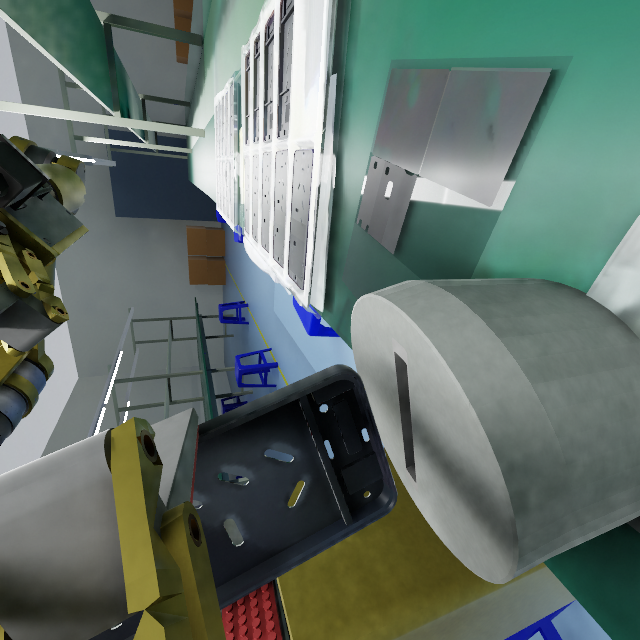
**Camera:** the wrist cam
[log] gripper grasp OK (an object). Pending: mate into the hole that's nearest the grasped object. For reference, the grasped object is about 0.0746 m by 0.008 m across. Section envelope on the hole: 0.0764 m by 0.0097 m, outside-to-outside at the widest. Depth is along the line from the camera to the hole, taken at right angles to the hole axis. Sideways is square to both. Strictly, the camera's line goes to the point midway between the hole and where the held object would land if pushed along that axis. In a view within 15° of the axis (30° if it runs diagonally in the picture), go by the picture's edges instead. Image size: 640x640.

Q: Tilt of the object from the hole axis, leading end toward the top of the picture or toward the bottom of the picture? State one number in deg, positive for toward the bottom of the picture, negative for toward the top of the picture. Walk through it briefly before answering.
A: Leading end at (377, 435)
50 mm back along its center line: (270, 489)
If it were straight, that would be at (267, 481)
The difference has a component of 8.5 px toward the bottom of the picture
At about 2.67 px/mm, that's 8.5 / 2.67 = 3.2 mm
Its back end leans asin(3.2 / 50) = 4° that way, so its leading end points toward the top of the picture
So: -4

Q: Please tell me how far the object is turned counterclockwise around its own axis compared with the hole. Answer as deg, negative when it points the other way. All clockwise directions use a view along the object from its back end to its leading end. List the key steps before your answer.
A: Across its leading end, its midline runs from (356, 368) to (396, 494)
Matched to the hole, that would run from (366, 377) to (386, 480)
So it's rolled about 15° counterclockwise
So: 15

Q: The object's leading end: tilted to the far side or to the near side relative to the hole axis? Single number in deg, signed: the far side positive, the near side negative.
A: 1

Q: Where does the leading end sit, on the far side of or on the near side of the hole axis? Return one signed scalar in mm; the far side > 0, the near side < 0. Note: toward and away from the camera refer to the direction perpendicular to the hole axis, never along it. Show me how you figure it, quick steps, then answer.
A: Leading end at (377, 435), hole at (406, 424)
Gap along the axis ≈ 14.4 mm
Pushed straight in, it lands at (406, 422)
Its miss has a component of 1.2 px to the near side
Scale that way ≈ 0.68 px/mm
Offset = 1.2 / 0.68 = 1.8 mm
So: -1.8
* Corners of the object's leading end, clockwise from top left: (352, 365), (360, 371), (400, 500), (392, 488)
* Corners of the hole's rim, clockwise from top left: (393, 350), (406, 363), (416, 484), (406, 468)
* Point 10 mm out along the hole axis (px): (386, 432)
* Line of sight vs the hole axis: 73°
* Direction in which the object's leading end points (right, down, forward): [0.90, -0.37, 0.22]
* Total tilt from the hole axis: 4°
